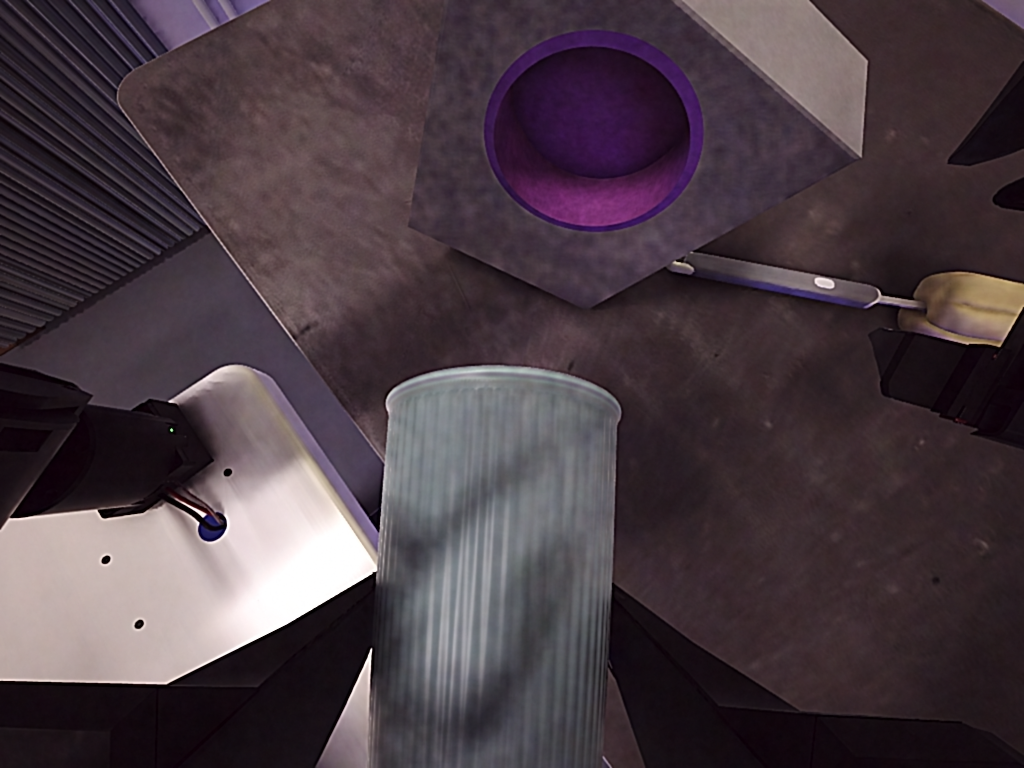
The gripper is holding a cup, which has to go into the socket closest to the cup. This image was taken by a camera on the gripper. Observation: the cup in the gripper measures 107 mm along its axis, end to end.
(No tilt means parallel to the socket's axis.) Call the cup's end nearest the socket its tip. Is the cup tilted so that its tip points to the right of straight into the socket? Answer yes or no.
no

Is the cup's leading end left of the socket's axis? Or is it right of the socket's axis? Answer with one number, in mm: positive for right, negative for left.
-3.8

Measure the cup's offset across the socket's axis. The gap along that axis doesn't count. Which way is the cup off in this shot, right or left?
It's off to the left.

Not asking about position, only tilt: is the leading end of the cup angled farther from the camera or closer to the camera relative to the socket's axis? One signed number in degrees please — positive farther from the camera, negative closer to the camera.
+12

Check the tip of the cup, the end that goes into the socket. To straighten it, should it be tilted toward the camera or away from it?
Toward the camera

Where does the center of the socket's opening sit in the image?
(584, 158)

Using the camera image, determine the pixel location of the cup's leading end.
(502, 414)

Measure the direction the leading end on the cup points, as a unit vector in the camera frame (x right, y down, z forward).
[0.04, -0.91, 0.40]

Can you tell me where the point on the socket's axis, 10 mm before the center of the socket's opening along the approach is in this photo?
(579, 177)

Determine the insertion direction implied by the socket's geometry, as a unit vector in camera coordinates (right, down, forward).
[0.27, -0.94, 0.22]

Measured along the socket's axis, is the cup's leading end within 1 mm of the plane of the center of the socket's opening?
No

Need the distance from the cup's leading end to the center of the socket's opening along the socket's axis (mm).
118.8

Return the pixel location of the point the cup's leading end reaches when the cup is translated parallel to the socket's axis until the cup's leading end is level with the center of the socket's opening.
(575, 157)
